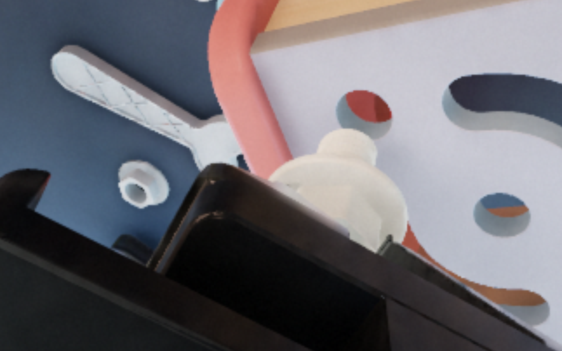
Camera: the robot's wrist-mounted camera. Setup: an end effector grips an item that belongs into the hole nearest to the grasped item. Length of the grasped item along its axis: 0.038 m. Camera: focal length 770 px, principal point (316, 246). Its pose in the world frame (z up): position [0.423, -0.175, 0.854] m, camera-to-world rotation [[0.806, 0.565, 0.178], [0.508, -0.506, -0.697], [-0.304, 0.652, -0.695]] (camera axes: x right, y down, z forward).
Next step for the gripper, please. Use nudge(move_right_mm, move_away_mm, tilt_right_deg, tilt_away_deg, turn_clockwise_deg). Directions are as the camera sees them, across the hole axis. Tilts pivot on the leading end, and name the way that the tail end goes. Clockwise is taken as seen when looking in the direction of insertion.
nudge(-0.4, 3.0, -8, 3, 0)

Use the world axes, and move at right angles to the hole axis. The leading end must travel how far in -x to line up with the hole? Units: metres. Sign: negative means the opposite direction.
-0.0002

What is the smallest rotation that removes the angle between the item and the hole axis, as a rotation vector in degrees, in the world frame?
[5, -7, 0]

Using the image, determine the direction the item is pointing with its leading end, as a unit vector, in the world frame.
[-0.12, -0.08, -0.99]

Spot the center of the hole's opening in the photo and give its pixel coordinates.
(363, 115)

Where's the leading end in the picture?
(350, 147)

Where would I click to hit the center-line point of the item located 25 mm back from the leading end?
(335, 213)

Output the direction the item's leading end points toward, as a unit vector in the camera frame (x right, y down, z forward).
[0.16, -0.67, 0.72]

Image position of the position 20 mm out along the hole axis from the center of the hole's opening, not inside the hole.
(342, 159)

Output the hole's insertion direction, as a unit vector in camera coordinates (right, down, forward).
[0.30, -0.65, 0.69]

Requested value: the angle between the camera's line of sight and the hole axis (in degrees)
35.8 degrees

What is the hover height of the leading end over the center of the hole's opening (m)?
0.0183 m

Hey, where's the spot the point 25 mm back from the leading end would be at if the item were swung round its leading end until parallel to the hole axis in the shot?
(319, 210)

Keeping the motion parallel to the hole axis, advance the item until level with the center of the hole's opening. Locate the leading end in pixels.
(369, 108)
